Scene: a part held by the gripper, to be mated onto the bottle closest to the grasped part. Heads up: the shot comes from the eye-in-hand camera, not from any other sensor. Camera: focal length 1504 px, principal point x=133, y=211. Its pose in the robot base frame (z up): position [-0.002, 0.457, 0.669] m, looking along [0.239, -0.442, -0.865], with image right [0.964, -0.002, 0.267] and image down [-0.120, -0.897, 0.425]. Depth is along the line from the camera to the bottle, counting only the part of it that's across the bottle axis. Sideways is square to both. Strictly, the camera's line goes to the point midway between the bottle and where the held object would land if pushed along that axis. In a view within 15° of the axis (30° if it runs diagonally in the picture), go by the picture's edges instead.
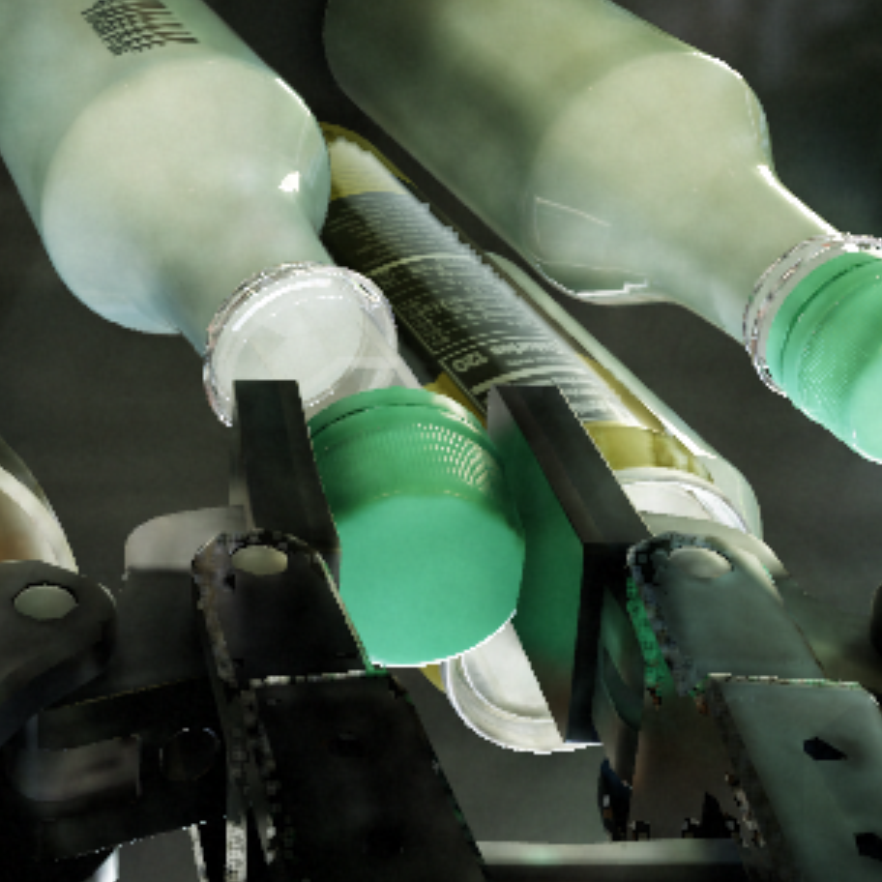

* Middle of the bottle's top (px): x=351, y=427
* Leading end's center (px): x=387, y=475
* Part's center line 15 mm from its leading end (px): x=408, y=562
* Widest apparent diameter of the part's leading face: 218 px
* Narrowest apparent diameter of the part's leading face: 172 px
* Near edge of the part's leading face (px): x=336, y=399
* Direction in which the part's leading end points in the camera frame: [0.00, -0.46, 0.89]
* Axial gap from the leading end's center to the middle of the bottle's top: 10.5 mm
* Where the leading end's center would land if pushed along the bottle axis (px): x=351, y=425
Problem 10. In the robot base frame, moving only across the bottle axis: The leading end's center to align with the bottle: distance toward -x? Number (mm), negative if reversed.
0.0
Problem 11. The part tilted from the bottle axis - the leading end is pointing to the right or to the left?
Right
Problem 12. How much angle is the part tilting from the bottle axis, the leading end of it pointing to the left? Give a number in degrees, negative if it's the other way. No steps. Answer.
-14
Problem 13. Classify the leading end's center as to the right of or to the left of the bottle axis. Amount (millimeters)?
Right, 0.1 mm
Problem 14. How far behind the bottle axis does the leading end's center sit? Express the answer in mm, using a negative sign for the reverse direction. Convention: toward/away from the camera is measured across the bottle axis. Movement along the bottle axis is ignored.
-0.1
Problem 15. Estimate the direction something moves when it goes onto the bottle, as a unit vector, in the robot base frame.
[0.00, 0.00, -1.00]
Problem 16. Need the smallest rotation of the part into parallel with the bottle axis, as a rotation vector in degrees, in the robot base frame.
[-1, 15, 0]
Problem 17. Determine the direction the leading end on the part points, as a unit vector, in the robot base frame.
[0.26, 0.02, -0.96]
